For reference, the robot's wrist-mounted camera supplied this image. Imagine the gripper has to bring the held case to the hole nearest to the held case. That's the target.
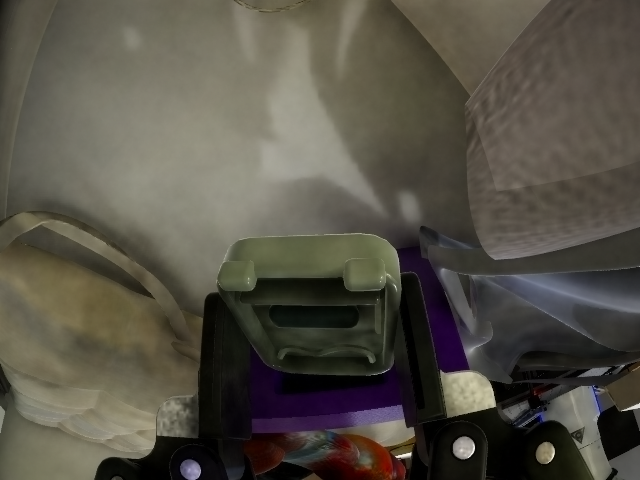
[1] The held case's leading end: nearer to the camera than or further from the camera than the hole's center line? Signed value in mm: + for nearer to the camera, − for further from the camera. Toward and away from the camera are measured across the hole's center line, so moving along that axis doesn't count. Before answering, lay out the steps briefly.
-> Leading end at (331, 362), hole at (330, 375)
Gap along the axis ≈ 14.3 mm
Pushed straight in, it lands at (334, 375)
Its miss has a component of 0.9 px nearer to the camera
Scale that way ≈ 2.38 px/mm
Offset = 0.9 / 2.38 = 0.4 mm
Answer: 0.4
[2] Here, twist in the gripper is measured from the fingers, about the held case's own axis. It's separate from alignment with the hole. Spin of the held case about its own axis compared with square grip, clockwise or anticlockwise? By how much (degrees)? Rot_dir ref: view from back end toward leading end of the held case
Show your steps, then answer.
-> Across its leading end, its midline runs from (284, 360) to (380, 362)
Square in the fingers, that would run from (283, 367) to (379, 355)
So it's rolled about 9° clockwise
Answer: 9° clockwise
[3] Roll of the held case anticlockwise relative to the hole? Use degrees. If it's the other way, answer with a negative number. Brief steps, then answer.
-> Across its leading end, its midline runs from (284, 360) to (380, 362)
Matched to the hole, that would run from (283, 366) to (379, 355)
So it's rolled about 9° clockwise
Answer: -9
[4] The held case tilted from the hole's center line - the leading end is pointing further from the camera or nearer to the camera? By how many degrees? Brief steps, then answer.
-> If it were straight, the held case would be seen about 22° from end-on
It's seen about 25° from end-on
Its back end leans 25 - 22 = 3° further from the camera, so its leading end points nearer to the camera
Answer: 3° nearer
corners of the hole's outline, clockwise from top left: (274, 366), (383, 353), (389, 382), (274, 394)
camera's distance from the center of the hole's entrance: 12.9 cm
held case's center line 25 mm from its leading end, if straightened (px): (324, 329)
